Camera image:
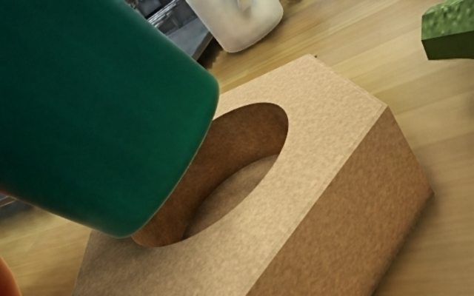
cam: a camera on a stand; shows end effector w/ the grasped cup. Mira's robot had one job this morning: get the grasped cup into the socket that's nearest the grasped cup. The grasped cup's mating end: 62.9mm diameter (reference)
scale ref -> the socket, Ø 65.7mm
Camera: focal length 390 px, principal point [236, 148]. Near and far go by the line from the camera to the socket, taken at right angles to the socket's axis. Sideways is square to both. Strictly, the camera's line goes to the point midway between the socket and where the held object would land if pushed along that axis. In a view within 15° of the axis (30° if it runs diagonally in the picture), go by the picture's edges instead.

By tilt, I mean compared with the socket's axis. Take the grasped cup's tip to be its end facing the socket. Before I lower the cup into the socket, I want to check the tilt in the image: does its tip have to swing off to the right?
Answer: No
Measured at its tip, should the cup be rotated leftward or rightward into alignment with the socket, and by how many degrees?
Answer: Leftward, 17°
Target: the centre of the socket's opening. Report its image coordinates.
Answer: [204, 166]
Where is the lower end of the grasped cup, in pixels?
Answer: [171, 158]
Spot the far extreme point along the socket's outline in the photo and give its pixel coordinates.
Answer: [181, 143]
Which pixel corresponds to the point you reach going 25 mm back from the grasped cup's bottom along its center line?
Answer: [101, 116]
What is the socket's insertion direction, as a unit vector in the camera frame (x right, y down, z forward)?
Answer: [0.56, 0.71, 0.43]
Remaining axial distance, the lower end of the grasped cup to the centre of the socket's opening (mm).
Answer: 10.5 mm
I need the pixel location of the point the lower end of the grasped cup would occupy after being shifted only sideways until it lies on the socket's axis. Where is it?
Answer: [185, 144]
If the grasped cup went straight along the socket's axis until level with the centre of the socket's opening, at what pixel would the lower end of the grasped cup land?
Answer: [191, 180]
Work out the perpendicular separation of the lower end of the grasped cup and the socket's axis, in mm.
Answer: 6.5
